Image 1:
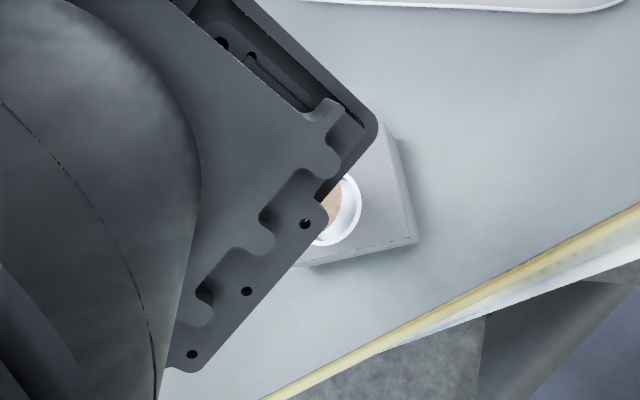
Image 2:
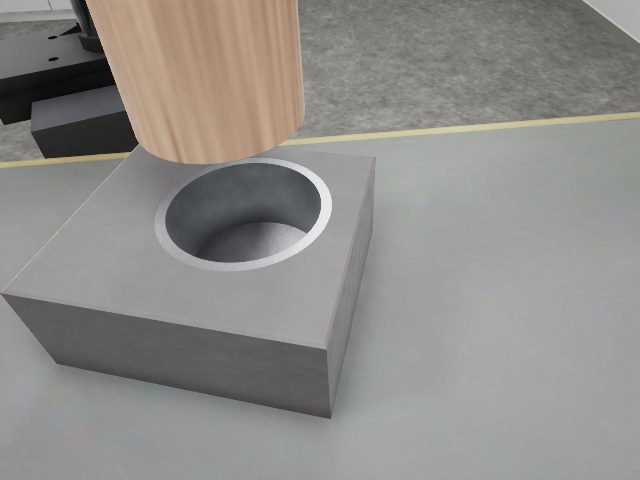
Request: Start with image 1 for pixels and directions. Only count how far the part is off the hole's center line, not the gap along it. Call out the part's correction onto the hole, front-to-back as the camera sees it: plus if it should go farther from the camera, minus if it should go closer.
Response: +2.5 mm

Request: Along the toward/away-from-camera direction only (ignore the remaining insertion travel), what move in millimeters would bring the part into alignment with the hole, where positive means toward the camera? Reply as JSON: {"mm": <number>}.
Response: {"mm": -2.5}
